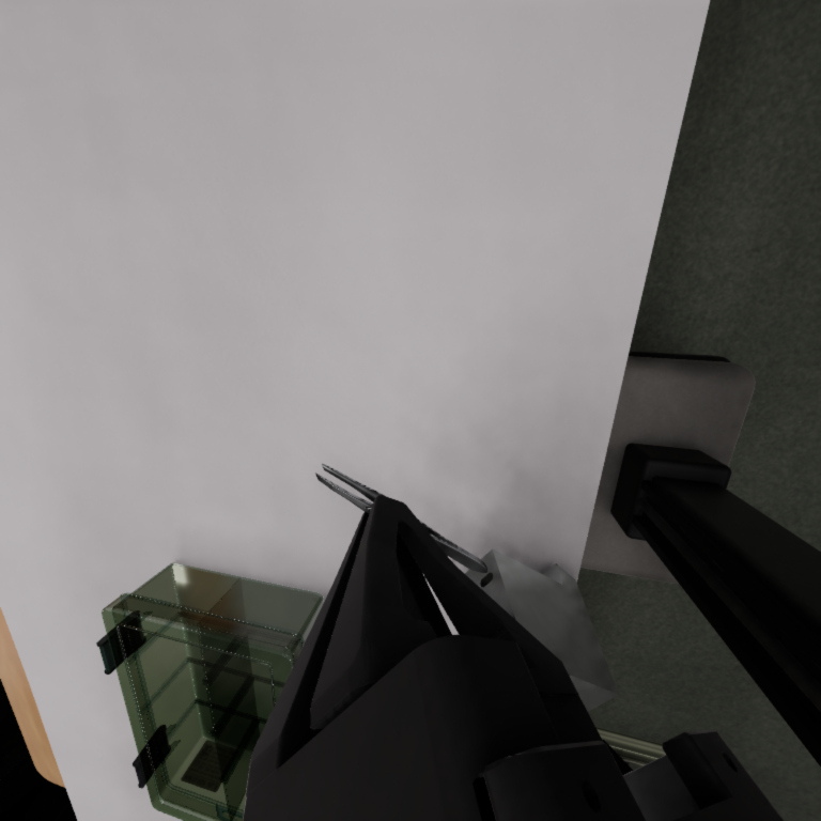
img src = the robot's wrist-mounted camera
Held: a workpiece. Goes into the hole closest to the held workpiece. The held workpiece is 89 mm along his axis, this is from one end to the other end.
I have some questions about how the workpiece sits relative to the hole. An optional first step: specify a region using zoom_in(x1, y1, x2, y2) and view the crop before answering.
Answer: zoom_in(410, 510, 520, 620)
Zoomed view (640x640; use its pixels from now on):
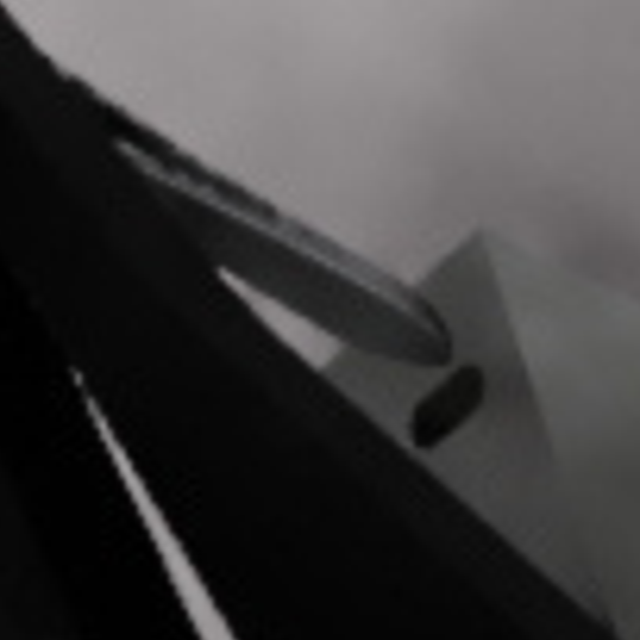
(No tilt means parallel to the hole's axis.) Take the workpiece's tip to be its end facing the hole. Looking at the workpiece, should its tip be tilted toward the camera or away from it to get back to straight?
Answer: away
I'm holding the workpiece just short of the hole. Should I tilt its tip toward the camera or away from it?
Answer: Away from the camera.
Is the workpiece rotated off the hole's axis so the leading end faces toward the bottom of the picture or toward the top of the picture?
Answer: Down
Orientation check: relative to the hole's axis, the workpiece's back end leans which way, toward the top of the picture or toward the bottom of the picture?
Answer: Up
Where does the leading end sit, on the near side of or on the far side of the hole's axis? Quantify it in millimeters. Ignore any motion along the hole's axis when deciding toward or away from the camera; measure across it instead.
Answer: 0.6 mm to the far side
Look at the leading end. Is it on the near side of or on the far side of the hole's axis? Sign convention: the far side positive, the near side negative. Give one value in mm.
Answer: 0.6
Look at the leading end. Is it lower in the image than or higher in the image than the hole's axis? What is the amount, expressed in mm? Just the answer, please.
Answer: 3.4 mm higher
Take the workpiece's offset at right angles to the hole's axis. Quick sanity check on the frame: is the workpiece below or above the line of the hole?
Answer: Above
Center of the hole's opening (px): [446, 407]
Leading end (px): [447, 355]
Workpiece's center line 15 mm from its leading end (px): [293, 264]
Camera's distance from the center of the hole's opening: 16.8 cm
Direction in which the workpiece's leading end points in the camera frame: [0.82, 0.55, 0.16]
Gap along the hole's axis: 1.0 mm
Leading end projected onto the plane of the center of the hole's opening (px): [456, 360]
